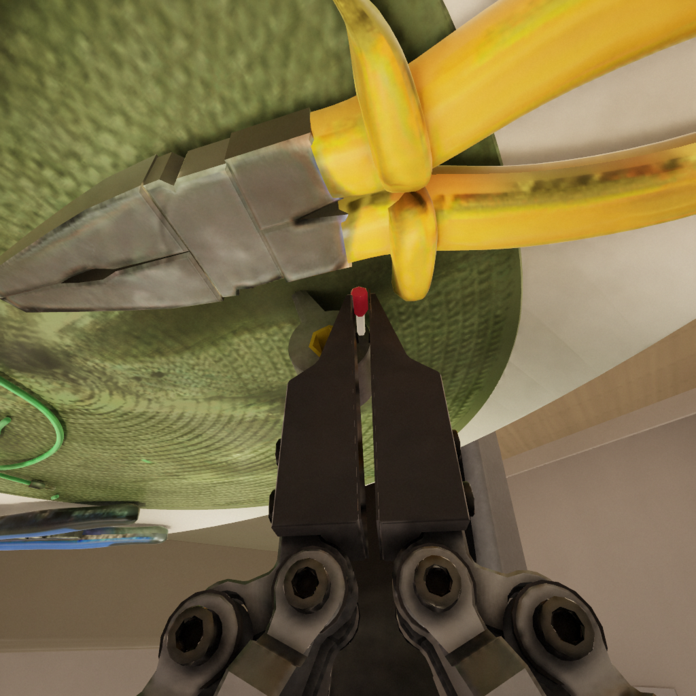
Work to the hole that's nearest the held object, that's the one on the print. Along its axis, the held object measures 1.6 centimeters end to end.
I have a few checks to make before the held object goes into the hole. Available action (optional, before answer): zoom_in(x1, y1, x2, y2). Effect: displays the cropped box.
zoom_in(310, 230, 460, 380)
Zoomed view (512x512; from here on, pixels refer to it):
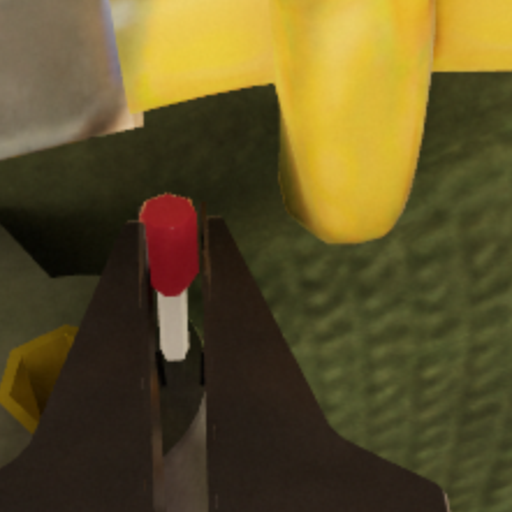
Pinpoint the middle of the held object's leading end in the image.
(174, 354)
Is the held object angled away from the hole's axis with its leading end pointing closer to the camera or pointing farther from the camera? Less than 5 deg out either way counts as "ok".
ok
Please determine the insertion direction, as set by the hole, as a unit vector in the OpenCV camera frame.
[0.13, 0.60, 0.79]
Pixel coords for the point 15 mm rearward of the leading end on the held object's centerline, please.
(166, 215)
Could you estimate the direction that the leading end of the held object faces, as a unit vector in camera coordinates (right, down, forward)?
[0.06, 0.65, 0.75]
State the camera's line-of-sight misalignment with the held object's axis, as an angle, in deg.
43 deg
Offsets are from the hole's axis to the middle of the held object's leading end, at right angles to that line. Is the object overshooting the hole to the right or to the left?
right
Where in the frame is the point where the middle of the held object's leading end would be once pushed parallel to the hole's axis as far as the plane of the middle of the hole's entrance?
(176, 364)
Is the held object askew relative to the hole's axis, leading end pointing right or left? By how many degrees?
left, 5 deg
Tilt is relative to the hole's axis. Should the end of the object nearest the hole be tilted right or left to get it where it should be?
right
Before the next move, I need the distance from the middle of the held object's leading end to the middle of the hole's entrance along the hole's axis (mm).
1 mm
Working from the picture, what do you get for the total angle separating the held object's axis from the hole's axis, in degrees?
5 deg
